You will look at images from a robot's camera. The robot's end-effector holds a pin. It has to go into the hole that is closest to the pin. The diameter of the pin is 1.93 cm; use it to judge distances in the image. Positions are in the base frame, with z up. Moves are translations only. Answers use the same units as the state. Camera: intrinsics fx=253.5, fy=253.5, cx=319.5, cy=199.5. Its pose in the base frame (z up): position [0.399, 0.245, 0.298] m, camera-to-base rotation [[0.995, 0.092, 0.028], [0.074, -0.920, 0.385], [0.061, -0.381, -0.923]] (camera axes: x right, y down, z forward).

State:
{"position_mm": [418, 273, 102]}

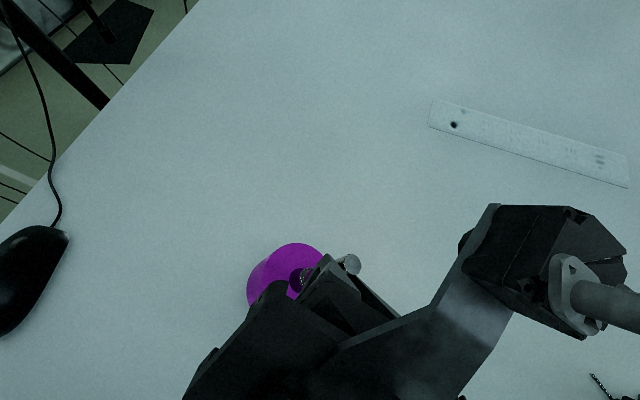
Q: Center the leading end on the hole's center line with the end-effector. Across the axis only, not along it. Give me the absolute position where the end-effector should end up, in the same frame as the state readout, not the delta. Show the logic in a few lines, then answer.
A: Now at [418, 273, 102]
Move by [1, 2, -1]
x: 418 + 1 = 419
y: 273 + 2 = 275
z: 102 - 1 = 101
Final answer: [419, 275, 101]
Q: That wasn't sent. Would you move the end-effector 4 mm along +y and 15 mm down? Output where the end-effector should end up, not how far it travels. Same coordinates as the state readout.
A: [418, 277, 87]
